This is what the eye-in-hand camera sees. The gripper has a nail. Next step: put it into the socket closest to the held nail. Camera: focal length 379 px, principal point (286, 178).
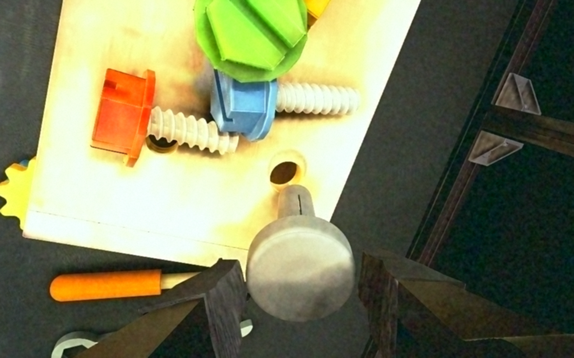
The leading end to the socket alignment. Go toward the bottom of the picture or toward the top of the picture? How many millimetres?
5.1 mm up

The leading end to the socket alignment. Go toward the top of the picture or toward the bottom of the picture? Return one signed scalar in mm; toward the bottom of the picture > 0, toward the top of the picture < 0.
-5.1

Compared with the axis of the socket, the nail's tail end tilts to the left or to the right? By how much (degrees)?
13.2 degrees left

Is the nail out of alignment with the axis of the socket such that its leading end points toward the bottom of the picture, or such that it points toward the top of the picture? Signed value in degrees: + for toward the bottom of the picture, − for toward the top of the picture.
-1.0

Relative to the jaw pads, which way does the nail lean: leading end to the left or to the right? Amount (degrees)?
0.8 degrees left

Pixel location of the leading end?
(295, 199)

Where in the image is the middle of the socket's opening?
(286, 177)

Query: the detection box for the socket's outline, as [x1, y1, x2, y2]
[269, 161, 303, 193]

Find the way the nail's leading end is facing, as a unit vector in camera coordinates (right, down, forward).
[-0.01, -0.38, 0.93]

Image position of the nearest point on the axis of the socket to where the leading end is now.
(294, 188)

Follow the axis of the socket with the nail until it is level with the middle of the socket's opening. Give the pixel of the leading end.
(287, 188)

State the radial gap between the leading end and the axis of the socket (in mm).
5.1
